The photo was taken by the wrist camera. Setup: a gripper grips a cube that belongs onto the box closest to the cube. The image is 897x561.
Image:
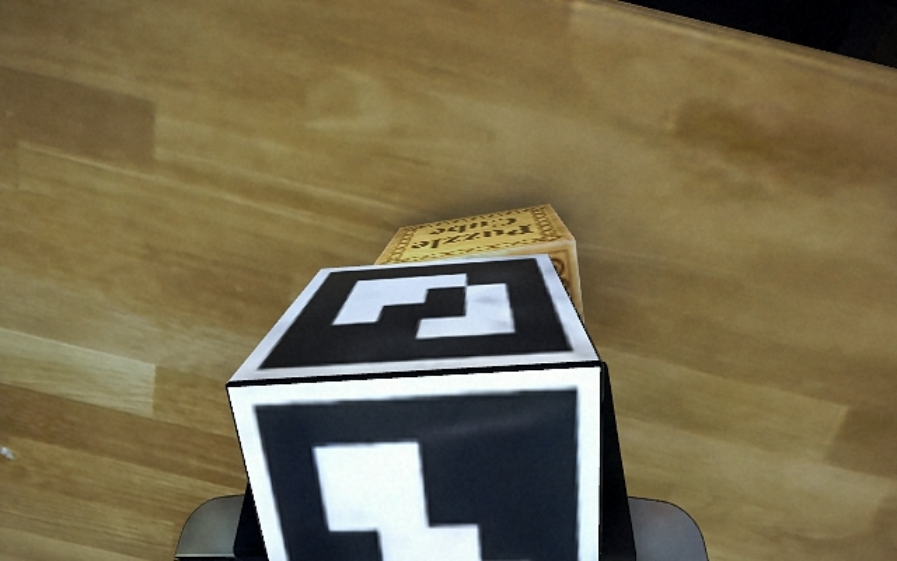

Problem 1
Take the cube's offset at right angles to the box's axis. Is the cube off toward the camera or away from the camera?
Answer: toward the camera
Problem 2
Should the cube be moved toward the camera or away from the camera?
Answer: away from the camera
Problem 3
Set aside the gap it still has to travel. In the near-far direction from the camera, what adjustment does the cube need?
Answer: Move it farther from the camera.
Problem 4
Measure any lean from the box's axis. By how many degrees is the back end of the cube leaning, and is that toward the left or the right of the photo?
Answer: 1.8°, toward the right.
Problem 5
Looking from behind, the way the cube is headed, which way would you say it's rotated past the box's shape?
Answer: Clockwise.
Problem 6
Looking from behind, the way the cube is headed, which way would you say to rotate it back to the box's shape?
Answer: Counterclockwise.
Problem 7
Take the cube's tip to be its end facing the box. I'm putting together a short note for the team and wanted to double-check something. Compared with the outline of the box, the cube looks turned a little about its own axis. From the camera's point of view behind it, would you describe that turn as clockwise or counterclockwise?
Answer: Clockwise
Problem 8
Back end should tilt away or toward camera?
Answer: toward
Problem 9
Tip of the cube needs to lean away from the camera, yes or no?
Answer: Yes
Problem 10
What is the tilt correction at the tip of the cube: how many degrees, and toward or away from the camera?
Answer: 1.8° away from the camera
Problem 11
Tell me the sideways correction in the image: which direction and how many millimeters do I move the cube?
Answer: Right, 11 mm
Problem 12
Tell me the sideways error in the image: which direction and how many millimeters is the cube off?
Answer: Left, 11 mm
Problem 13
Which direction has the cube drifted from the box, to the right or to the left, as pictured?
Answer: It has drifted to the left.
